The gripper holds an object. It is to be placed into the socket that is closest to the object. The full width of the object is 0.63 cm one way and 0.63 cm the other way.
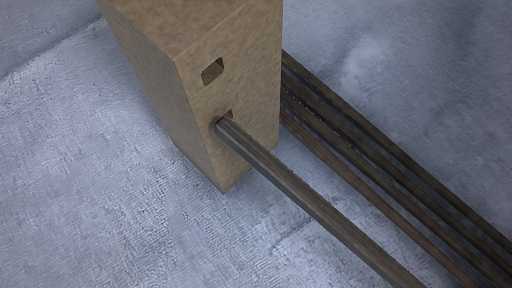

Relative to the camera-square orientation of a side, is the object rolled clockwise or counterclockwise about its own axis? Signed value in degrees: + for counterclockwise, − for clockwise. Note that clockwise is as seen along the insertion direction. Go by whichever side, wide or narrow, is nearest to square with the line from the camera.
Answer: -25

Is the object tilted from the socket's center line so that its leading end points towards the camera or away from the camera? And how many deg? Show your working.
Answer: If it were straight, the object would be seen about 66° from end-on
It's seen about 83° from end-on
Its tail end leans 83 - 66 = 17° away from the camera, so its leading end points towards the camera
Answer: 17° towards

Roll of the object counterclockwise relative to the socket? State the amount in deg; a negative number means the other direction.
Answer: -10

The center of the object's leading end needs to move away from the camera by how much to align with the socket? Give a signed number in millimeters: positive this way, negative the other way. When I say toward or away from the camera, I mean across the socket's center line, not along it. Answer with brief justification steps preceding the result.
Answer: Leading end at (217, 121), socket at (224, 120)
Gap along the axis ≈ 3.1 mm
Pushed straight in, it lands at (211, 115)
Its miss has a component of 12.3 px towards the camera
Scale that way ≈ 1.17 px/mm
Offset = 12.3 / 1.17 = 10.5 mm
Answer: 10.5

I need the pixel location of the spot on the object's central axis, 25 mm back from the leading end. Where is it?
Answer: (273, 169)

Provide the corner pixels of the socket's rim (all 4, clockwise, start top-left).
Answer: (214, 122), (231, 107), (233, 118), (217, 132)

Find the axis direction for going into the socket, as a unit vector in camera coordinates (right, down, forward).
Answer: [-0.69, -0.65, 0.31]

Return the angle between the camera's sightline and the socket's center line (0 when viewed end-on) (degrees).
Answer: 67

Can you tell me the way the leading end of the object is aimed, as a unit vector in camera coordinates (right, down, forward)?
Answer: [-0.76, -0.65, 0.02]
